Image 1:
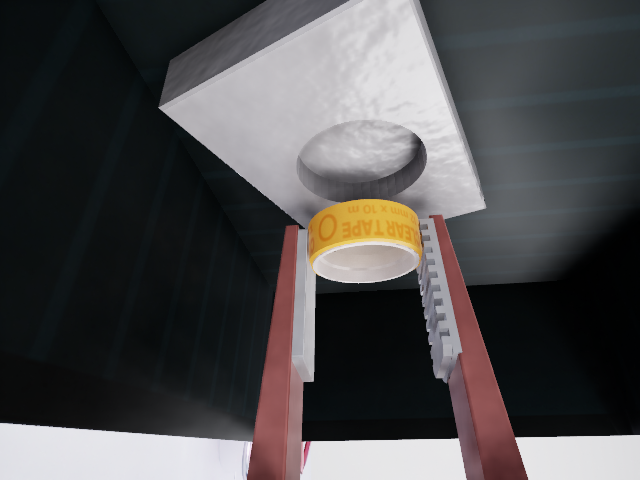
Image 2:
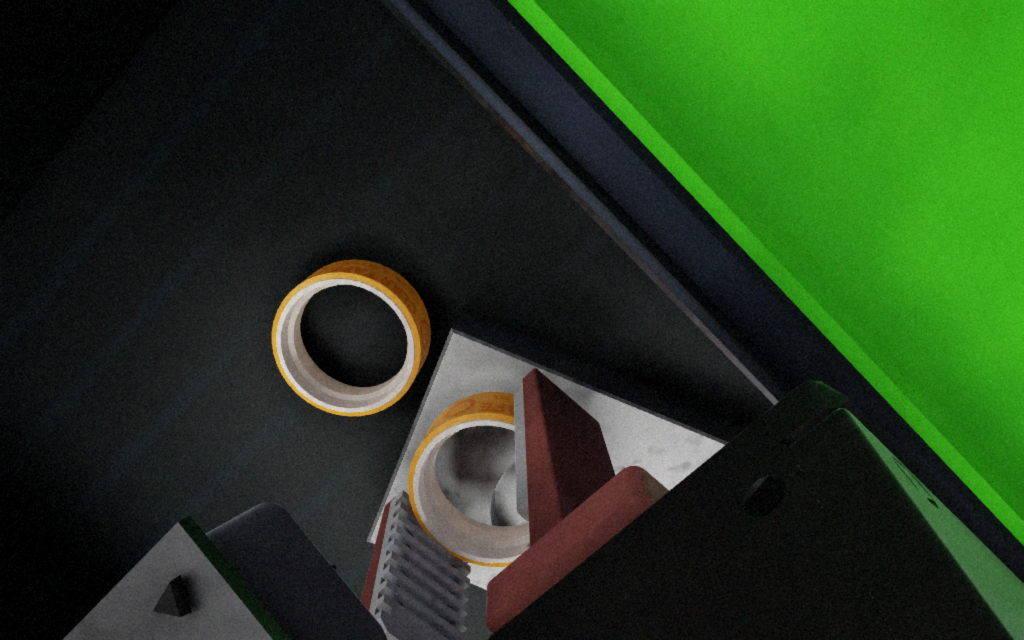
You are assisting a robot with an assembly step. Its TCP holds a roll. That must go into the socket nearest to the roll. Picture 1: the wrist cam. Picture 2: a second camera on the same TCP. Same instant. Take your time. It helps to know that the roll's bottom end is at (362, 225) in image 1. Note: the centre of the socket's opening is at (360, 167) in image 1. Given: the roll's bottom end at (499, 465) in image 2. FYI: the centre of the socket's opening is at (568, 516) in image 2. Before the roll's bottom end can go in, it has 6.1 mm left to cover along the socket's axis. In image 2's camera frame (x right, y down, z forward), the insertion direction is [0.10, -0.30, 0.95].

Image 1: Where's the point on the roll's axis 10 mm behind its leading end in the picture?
(364, 254)
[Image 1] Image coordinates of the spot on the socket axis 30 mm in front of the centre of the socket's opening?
(368, 266)
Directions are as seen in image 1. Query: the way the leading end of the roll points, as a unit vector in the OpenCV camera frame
[-0.02, -0.90, 0.43]
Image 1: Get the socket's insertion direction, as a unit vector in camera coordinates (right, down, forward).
[-0.01, -0.88, 0.47]
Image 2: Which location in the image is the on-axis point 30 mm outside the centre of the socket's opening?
(562, 595)
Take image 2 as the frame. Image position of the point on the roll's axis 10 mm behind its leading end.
(492, 485)
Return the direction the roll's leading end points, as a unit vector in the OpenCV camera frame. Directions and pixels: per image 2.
[0.13, -0.27, 0.95]
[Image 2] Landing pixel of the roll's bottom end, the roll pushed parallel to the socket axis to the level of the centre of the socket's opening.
(502, 452)
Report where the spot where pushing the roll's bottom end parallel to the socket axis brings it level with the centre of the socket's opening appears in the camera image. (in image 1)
(361, 209)
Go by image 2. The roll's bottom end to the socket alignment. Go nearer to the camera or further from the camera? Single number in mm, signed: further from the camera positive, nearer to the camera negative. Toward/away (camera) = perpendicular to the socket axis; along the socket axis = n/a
13.1
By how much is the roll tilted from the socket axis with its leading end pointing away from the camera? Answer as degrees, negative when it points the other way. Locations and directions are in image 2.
2
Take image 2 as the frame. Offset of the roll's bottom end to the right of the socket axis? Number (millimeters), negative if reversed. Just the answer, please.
-16.8
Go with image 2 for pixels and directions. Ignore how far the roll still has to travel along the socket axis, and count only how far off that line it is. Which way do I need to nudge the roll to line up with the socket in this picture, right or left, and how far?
Right, 16.8 mm
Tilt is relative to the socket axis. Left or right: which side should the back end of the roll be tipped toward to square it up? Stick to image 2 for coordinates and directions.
Right
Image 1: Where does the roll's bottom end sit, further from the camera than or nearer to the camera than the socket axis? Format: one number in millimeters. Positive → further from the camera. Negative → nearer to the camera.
21.3
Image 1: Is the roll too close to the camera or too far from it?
Too far
